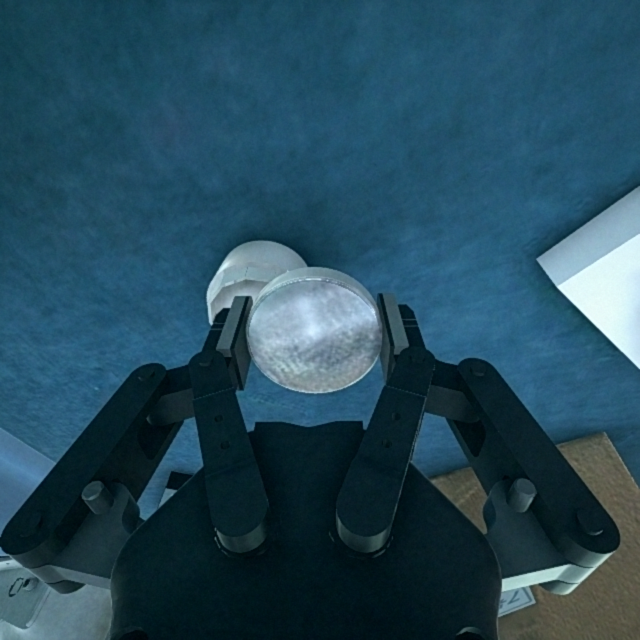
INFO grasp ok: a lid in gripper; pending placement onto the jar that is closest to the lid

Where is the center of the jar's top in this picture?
[258, 318]
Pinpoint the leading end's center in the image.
[315, 326]
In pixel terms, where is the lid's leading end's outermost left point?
[250, 317]
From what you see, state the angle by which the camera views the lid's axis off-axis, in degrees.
31
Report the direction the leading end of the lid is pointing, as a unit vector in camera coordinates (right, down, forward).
[0.02, -0.50, 0.87]
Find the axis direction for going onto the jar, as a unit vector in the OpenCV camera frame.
[0.02, -0.67, 0.74]
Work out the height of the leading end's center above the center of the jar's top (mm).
18.0
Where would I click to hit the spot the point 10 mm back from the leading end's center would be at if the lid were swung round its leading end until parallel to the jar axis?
[314, 343]
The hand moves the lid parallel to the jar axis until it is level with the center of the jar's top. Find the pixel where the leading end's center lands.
[316, 300]
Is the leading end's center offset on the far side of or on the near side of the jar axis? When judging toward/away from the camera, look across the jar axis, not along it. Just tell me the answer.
Near side
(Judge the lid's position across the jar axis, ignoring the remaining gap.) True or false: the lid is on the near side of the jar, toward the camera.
True
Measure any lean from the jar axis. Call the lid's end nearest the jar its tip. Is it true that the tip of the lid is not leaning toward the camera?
Yes
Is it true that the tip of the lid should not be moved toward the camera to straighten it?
No
